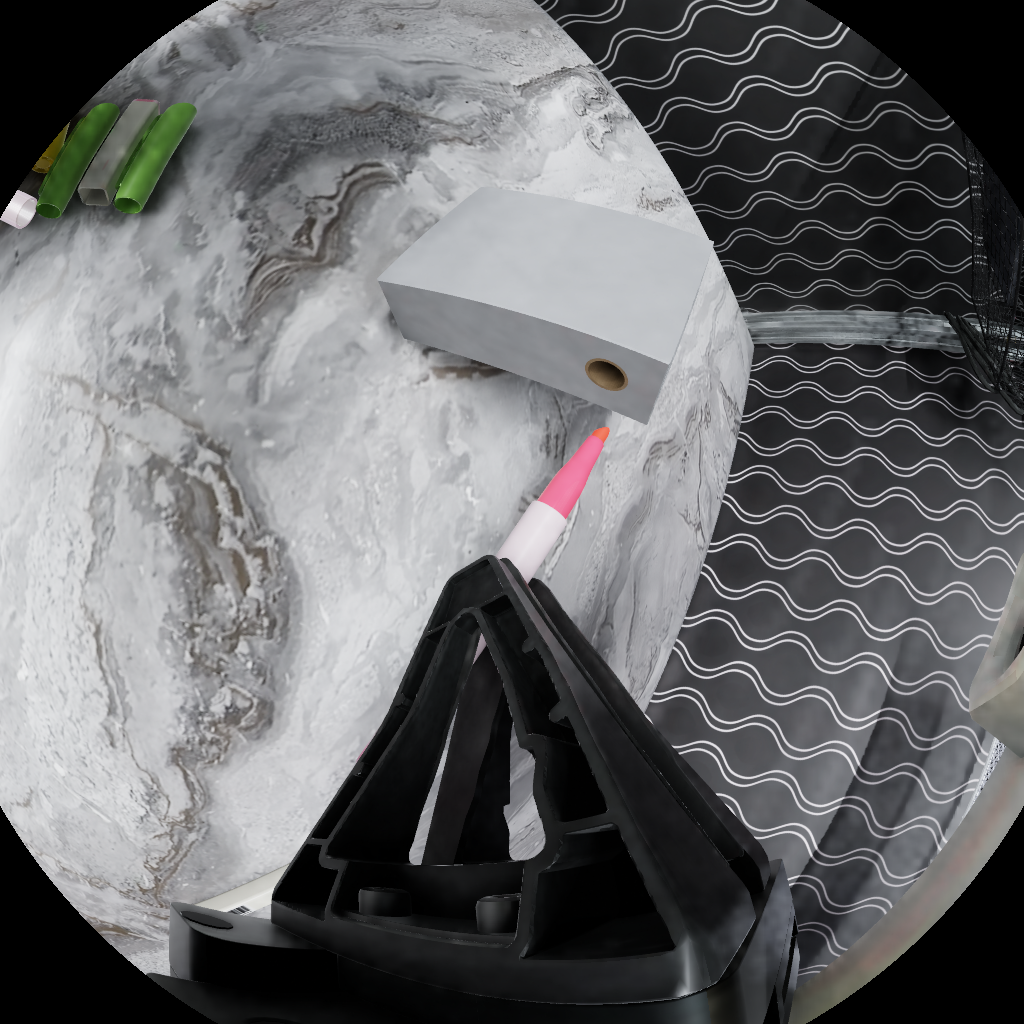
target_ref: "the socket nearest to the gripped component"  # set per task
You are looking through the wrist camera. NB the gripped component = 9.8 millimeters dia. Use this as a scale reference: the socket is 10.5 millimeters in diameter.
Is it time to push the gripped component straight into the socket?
No. Tilt the gripped component's rear end 6° right, pivoting on its leading end. Shift the gripped component 5.7 mm left and 3.2 mm towards the camera. Then guide it straight in.
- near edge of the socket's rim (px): (611, 363)
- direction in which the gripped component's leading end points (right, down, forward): [0.55, -0.80, 0.22]
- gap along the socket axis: 13.1 mm
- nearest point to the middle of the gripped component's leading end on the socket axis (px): (587, 411)
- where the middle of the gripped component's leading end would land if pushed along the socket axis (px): (622, 391)
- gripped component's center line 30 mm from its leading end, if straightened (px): (554, 528)
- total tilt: 6°
